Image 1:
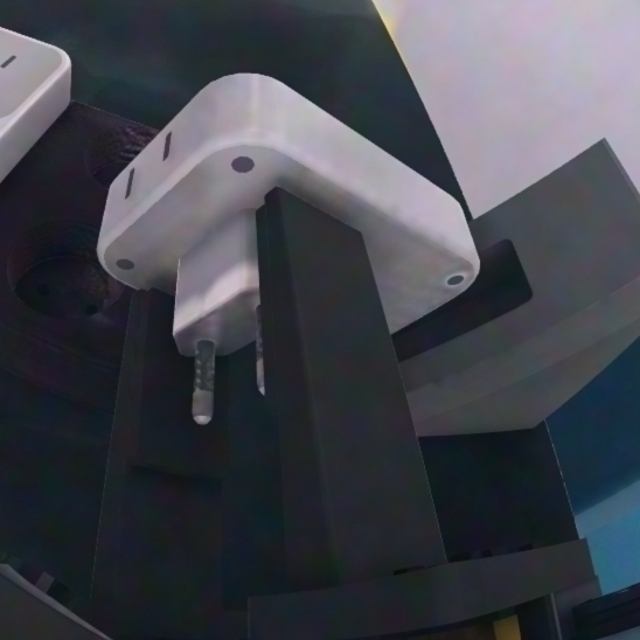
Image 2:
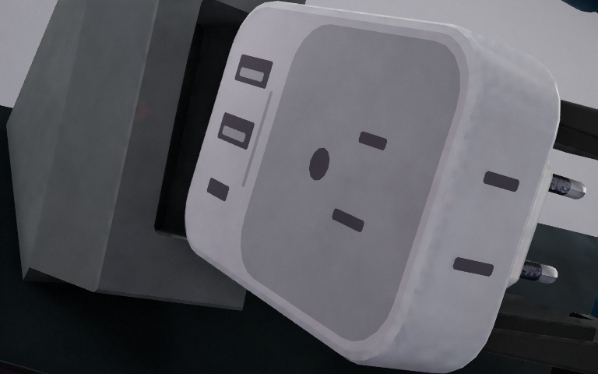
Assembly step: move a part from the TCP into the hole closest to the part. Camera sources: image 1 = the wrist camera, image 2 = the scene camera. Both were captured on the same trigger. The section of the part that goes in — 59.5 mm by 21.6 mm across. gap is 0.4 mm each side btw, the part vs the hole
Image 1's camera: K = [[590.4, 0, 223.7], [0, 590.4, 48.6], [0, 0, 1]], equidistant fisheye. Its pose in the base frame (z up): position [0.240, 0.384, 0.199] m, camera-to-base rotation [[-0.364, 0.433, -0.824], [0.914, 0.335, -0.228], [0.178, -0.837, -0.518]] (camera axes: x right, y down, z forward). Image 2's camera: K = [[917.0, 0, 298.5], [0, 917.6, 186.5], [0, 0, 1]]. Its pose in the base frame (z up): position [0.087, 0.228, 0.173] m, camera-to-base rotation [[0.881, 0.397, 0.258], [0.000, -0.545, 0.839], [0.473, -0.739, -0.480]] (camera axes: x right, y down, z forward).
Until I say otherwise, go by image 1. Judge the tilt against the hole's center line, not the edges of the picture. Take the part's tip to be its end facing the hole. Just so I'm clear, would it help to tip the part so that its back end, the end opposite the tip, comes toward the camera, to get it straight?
Yes

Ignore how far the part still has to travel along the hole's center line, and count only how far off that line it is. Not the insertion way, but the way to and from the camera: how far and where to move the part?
1.9 mm closer to the camera

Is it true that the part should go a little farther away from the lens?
No
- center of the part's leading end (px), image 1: (405, 295)
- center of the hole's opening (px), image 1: (433, 311)
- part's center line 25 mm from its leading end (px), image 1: (345, 267)
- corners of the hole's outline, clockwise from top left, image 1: (344, 318), (509, 234), (534, 298), (356, 379)
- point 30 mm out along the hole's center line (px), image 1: (385, 283)
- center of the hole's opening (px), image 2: (212, 123)
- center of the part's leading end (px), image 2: (244, 129)
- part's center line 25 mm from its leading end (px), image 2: (297, 150)
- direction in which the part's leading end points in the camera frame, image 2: [-0.51, -0.23, 0.83]
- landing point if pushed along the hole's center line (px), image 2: (207, 126)
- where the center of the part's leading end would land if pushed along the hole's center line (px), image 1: (428, 308)

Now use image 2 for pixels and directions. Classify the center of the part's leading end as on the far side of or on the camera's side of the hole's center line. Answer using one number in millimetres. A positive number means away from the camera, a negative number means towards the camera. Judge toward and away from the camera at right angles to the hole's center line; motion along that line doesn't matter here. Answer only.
-1.7

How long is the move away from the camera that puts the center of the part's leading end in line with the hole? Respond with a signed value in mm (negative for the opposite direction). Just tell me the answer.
1.7
